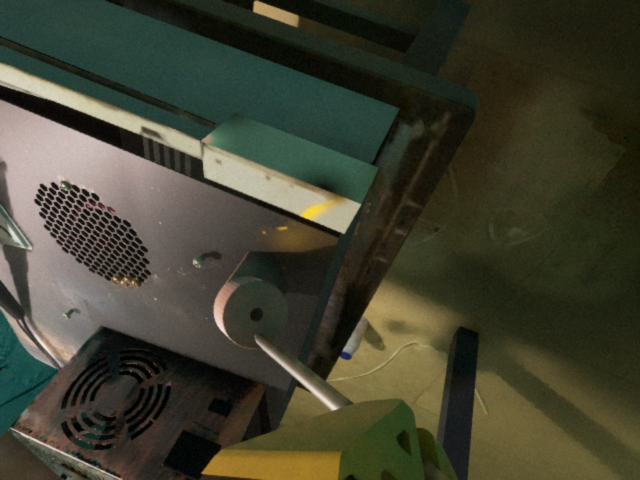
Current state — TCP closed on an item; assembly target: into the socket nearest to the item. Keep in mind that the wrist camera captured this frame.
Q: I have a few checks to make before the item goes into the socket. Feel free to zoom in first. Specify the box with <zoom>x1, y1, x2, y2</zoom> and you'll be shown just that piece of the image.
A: <zoom>200, 270, 300, 370</zoom>
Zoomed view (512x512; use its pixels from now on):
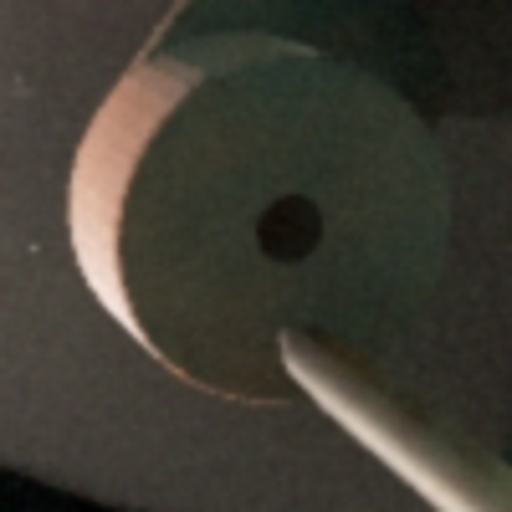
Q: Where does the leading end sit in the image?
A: (287, 333)
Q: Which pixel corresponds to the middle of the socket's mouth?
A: (290, 229)
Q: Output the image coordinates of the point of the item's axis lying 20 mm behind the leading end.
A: (367, 401)
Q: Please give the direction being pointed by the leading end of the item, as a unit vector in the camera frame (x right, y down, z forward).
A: [-0.44, -0.05, 0.89]
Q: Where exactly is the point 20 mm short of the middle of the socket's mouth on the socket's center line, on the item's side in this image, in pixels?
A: (368, 278)
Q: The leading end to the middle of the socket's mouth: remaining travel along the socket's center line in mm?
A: 2 mm
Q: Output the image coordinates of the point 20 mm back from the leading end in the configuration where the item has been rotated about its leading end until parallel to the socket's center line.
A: (367, 395)
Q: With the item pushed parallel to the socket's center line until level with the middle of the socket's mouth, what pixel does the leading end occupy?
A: (280, 328)
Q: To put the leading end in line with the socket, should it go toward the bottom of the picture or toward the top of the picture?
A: up
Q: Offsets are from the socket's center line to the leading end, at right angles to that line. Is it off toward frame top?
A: No
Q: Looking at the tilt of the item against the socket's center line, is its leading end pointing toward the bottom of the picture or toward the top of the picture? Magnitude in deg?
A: 1° up
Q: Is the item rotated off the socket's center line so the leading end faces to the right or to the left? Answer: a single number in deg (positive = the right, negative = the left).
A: 0
